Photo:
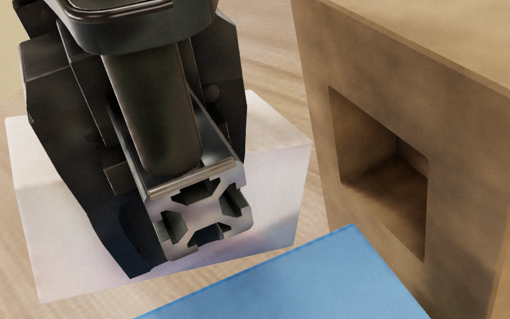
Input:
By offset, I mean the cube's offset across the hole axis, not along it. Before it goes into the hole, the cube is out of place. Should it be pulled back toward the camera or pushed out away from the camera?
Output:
Pulled back
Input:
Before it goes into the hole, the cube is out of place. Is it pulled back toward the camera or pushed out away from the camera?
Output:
Pushed out
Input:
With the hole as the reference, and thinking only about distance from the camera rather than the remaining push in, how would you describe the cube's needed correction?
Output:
Closer to the camera
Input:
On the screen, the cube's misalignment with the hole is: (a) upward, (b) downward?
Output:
(a) upward
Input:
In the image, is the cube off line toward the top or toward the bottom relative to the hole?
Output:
Toward the top
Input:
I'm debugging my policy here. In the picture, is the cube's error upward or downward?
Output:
Upward
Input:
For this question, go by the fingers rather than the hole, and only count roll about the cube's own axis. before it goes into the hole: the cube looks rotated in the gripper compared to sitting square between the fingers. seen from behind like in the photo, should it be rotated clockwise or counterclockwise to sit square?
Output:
clockwise
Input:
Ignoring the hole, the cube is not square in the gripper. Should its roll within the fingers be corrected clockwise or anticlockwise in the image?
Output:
Clockwise
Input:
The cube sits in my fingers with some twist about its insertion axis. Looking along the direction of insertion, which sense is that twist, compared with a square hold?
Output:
Counterclockwise
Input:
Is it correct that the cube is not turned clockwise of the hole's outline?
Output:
Yes
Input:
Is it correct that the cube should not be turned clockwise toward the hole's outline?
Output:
No
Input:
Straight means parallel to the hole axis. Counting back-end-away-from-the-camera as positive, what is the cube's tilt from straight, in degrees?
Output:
-16 degrees
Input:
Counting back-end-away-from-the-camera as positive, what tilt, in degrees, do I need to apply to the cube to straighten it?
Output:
16 degrees
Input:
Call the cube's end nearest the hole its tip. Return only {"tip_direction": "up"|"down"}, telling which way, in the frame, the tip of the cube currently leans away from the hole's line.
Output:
{"tip_direction": "down"}
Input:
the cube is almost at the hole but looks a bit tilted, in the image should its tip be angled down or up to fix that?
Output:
its tip should be angled up.
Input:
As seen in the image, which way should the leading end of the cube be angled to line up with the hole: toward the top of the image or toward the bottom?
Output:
top
